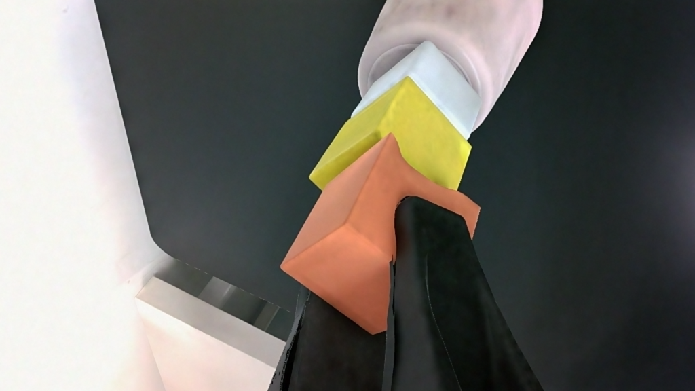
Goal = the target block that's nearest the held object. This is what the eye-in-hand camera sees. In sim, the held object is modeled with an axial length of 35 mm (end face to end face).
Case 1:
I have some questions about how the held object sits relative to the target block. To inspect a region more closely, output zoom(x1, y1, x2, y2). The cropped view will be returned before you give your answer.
zoom(270, 0, 660, 390)
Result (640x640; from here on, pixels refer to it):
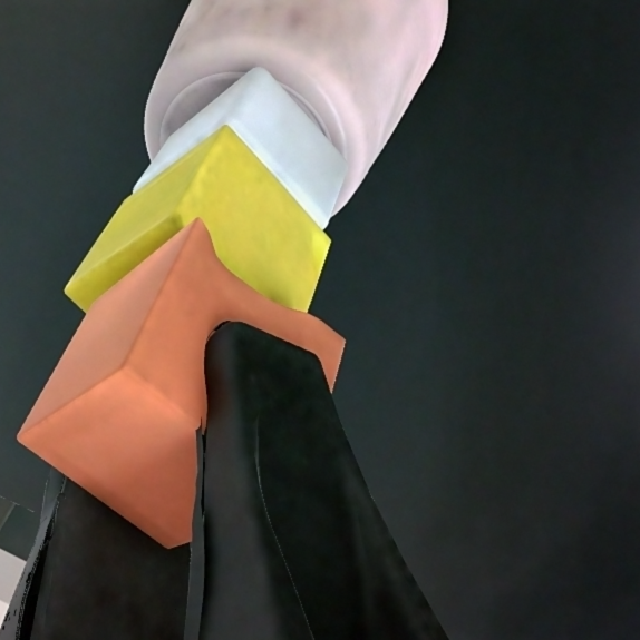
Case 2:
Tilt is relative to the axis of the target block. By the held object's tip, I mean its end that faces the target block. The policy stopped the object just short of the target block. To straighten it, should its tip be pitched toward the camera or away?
Its tip should be pitched away from the camera.
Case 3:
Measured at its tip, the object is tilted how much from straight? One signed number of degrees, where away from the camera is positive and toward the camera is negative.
-1.9°
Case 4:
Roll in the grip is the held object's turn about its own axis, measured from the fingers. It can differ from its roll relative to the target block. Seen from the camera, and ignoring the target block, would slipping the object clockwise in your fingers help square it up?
Yes
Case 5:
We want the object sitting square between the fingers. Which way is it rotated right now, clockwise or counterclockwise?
Right now it's rotated counterclockwise, by 5.2°.
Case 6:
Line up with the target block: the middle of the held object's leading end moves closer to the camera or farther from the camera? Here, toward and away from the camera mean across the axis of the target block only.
Farther
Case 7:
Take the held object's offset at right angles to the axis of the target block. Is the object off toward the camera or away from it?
toward
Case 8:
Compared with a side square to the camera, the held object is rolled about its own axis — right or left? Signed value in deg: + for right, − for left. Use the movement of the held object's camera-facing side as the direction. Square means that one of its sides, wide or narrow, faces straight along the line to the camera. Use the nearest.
+24.2
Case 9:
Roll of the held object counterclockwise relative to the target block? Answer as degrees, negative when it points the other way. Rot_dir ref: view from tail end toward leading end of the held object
+5.1
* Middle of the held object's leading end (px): x=213, y=318
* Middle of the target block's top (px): x=173, y=319
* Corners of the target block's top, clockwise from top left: x=59, y=292, x=170, y=216, x=298, y=348, x=175, y=401
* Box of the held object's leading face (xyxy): [93, 212, 348, 403]
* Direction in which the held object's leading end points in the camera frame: [0.36, -0.69, 0.63]
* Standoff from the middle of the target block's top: 1.8 mm
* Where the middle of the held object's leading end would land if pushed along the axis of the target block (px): x=216, y=312
